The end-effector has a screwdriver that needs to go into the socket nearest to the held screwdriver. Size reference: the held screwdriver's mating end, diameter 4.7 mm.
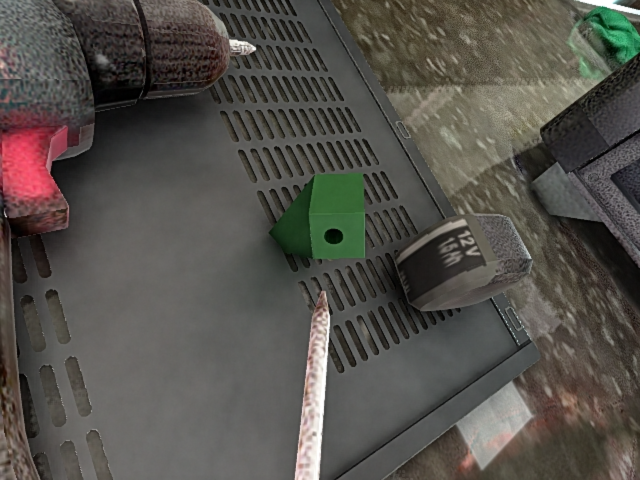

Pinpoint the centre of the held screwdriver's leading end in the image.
[323, 291]

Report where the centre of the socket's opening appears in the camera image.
[333, 236]

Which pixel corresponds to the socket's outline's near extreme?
[334, 228]

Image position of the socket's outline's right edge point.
[343, 237]

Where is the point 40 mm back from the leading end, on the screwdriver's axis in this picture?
[310, 434]

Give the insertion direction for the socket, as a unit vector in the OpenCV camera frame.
[0.06, -0.58, 0.81]

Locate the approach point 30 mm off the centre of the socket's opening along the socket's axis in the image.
[329, 299]

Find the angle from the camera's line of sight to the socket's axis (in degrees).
35°

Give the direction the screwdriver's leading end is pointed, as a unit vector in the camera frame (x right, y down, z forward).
[0.08, -0.67, 0.74]

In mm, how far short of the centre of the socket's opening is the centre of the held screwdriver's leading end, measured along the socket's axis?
27 mm

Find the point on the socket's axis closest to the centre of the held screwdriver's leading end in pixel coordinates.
[330, 291]

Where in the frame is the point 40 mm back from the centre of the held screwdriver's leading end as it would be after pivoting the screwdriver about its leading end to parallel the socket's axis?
[312, 424]

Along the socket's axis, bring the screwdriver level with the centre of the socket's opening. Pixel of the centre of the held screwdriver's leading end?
[327, 237]

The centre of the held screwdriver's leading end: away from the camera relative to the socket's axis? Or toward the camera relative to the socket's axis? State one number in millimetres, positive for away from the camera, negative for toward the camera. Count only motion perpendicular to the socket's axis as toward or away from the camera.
0

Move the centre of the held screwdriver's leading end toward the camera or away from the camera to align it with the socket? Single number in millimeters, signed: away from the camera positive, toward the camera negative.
0

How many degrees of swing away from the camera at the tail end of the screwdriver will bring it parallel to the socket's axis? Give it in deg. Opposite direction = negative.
-6

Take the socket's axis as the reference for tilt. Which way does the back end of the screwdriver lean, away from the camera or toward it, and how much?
Away from the camera, 6 degrees.
